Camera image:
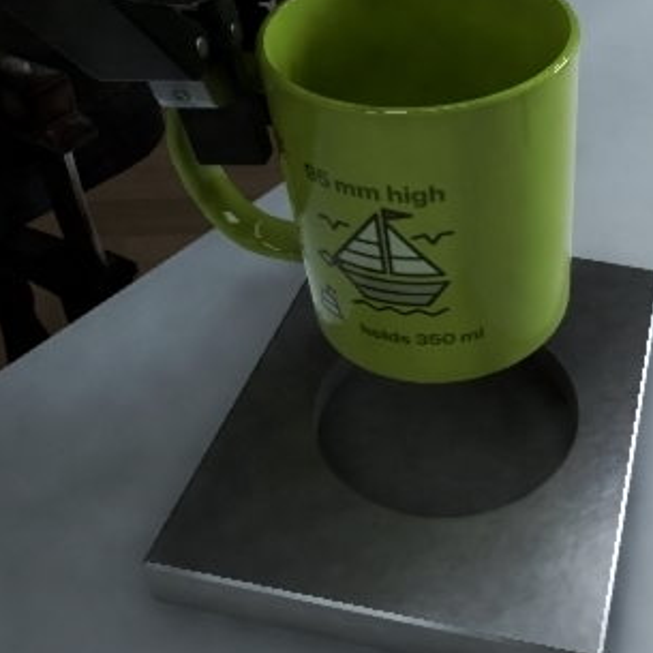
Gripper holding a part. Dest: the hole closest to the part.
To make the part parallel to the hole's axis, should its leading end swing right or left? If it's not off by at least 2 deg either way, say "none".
Left

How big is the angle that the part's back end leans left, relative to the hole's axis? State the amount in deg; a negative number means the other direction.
3.4

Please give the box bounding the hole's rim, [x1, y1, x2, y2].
[313, 315, 578, 518]

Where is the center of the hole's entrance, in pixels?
[447, 406]

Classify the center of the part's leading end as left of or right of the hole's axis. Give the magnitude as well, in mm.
Left, 1 mm

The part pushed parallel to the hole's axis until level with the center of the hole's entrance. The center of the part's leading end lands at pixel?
[444, 342]

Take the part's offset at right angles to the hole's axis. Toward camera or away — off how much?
30 mm away from the camera.

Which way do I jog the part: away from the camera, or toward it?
toward

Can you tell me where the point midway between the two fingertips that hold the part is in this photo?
[249, 139]

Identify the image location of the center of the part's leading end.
[443, 290]

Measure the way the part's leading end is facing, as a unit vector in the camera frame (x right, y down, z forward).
[0.00, 0.74, 0.67]

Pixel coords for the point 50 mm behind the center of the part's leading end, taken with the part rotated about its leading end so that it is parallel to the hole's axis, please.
[441, 166]

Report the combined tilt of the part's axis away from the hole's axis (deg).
3.4 deg

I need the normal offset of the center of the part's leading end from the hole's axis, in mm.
30 mm
